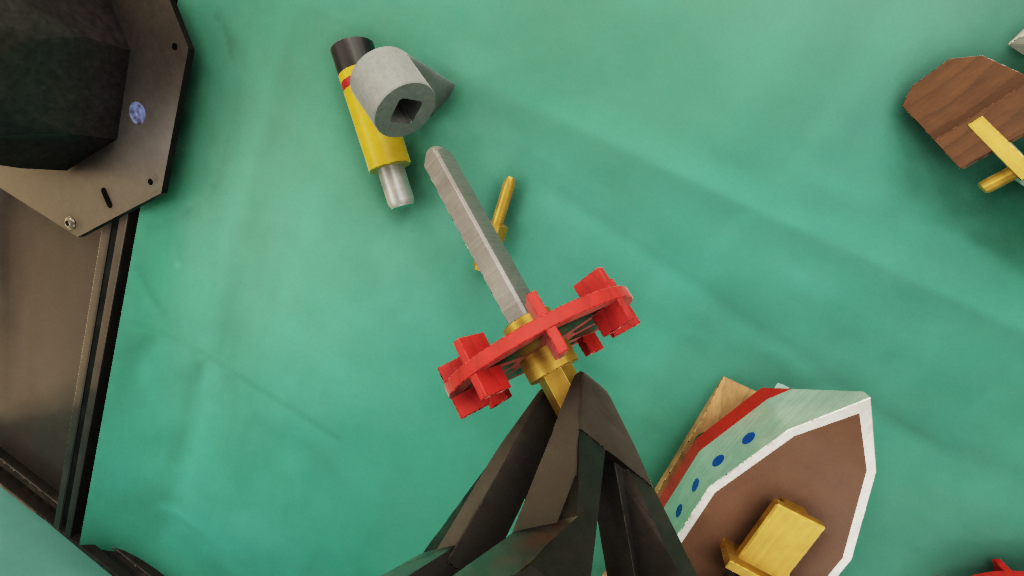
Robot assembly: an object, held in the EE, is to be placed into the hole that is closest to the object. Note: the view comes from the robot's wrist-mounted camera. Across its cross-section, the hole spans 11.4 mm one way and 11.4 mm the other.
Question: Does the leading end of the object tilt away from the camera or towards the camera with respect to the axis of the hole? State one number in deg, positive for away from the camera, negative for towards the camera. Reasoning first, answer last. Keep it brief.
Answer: Leading end at [433, 151]
50 mm back along its center line: [490, 255]
If it were straight, that would be at [503, 251]
The difference has a component of 3.1 px towards the camera
At about 0.83 px/mm, that's 3.1 / 0.83 = 3.7 mm
Its rear end leans asin(3.7 / 50) = 4° that way, so its leading end points away from the camera
Final answer: +4

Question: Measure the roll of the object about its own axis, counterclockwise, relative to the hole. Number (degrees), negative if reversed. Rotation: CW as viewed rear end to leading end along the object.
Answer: -3

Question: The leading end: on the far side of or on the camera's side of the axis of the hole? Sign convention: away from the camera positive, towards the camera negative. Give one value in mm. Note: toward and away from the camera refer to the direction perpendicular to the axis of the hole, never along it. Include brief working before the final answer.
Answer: Leading end at [433, 151], hole at [406, 111]
Gap along the axis ≈ 20.4 mm
Pushed straight in, it lands at [407, 114]
Its miss has a component of 3.0 px away from the camera
Scale that way ≈ 1.7 px/mm
Offset = 3.0 / 1.7 = 1.8 mm
Final answer: +1.8

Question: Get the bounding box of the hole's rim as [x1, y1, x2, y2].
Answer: [388, 97, 423, 124]

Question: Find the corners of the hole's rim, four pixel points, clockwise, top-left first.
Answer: [400, 97], [423, 101], [411, 124], [388, 121]

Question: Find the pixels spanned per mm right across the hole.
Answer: 2.5

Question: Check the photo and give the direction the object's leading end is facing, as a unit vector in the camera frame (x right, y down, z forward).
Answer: [-0.46, -0.84, 0.29]

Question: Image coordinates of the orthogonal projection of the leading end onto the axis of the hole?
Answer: [432, 149]
